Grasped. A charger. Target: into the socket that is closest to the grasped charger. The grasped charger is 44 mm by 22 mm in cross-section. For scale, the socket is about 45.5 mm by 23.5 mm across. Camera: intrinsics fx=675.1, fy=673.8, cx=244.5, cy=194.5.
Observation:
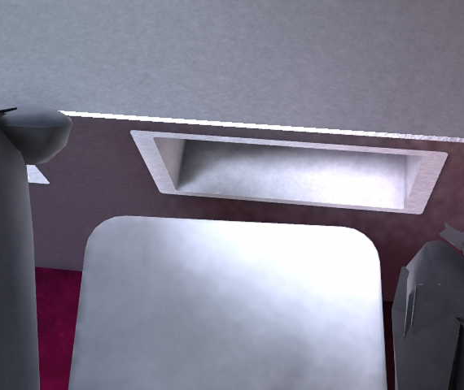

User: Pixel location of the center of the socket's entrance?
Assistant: (286, 175)

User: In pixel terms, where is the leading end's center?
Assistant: (231, 243)

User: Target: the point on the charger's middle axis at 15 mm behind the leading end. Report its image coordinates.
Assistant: (228, 333)

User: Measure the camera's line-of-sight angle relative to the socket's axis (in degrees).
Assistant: 66°

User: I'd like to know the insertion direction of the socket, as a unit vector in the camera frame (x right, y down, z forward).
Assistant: [0.12, -0.92, 0.38]

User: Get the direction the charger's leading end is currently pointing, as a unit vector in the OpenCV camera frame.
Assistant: [0.02, -0.92, 0.39]

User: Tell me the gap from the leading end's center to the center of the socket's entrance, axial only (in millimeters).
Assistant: 16.3 mm

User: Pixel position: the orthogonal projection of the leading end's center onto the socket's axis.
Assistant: (277, 259)

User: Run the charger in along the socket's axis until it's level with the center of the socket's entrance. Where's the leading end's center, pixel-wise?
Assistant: (243, 155)

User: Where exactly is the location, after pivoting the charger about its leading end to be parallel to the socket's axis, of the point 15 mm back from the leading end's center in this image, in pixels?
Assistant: (219, 332)

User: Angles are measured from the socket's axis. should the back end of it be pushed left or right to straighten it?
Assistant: left

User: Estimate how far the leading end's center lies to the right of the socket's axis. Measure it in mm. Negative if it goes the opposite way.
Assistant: -8.0

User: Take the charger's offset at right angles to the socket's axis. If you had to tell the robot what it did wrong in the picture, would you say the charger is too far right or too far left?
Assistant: I'd say it's too far left.

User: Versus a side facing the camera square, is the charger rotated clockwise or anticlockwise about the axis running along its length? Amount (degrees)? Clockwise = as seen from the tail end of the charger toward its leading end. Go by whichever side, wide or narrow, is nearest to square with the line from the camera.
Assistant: clockwise, 3°

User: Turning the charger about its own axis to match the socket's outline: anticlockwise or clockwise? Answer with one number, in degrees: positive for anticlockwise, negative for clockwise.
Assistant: 9

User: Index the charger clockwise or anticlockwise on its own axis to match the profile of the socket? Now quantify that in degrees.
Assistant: anticlockwise, 9°

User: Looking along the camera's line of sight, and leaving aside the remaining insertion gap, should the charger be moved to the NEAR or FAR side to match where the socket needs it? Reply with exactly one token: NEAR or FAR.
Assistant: FAR

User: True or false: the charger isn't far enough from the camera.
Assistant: True
